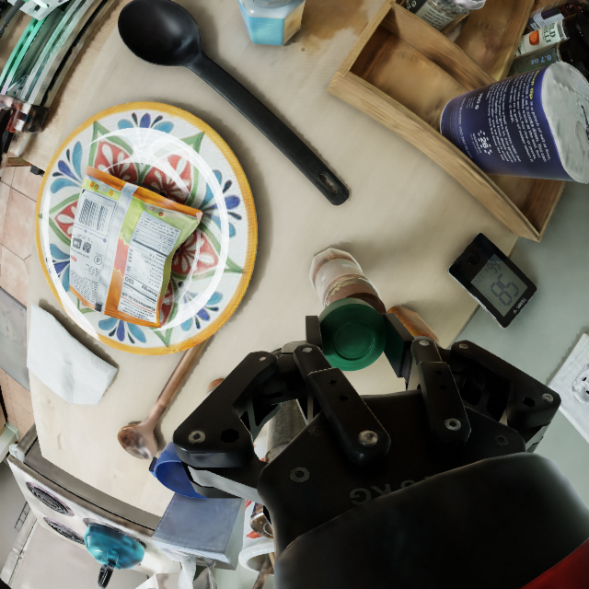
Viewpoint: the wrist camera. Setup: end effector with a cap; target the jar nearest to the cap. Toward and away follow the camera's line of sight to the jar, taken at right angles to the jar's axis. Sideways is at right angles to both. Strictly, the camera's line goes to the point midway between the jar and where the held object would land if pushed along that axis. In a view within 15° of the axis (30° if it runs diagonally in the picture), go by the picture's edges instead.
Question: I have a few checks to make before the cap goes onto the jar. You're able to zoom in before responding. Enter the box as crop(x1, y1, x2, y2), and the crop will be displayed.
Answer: crop(280, 270, 420, 410)
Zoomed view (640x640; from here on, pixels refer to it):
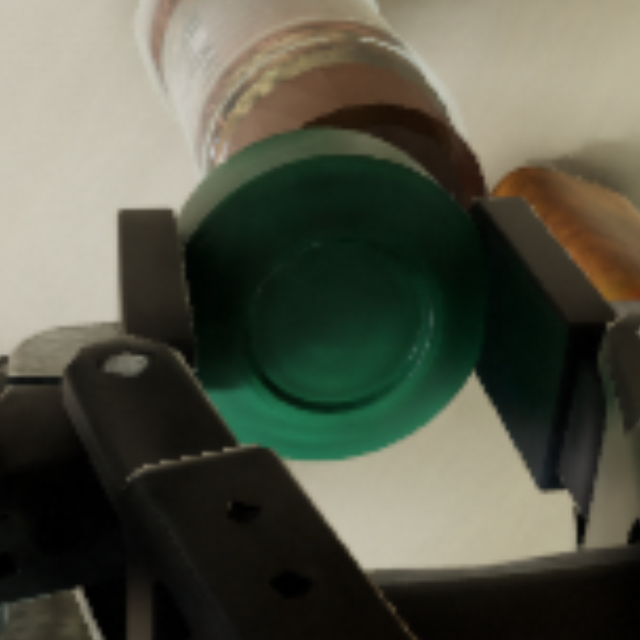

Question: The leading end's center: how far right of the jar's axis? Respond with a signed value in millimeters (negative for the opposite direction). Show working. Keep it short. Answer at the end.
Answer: Leading end at (313, 271), jar at (366, 226)
Gap along the axis ≈ 4.0 mm
Pushed straight on, it lands at (306, 257)
Its miss has a component of 67.5 px left
Scale that way ≈ 7.33 px/mm
Offset = 67.5 / 7.33 = 9.2 mm
Answer: -9.2

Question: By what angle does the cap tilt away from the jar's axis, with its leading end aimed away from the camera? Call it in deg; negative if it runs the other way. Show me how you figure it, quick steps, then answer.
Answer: Leading end at (313, 271)
10 mm back along its center line: (325, 299)
If it were straight, that would be at (329, 308)
The difference has a component of 9.3 px towards the camera
At about 6.56 px/mm, that's 9.3 / 6.56 = 1.4 mm
Its back end leans asin(1.4 / 10) = 8° that way, so its leading end points away from the camera
Answer: 8

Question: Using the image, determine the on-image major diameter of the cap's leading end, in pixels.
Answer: 300

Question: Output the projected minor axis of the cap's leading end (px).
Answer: 272

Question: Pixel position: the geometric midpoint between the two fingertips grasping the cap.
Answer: (317, 269)

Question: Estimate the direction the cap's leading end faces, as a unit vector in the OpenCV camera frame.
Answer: [0.01, -0.24, 0.97]

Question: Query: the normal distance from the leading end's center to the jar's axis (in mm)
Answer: 9.2
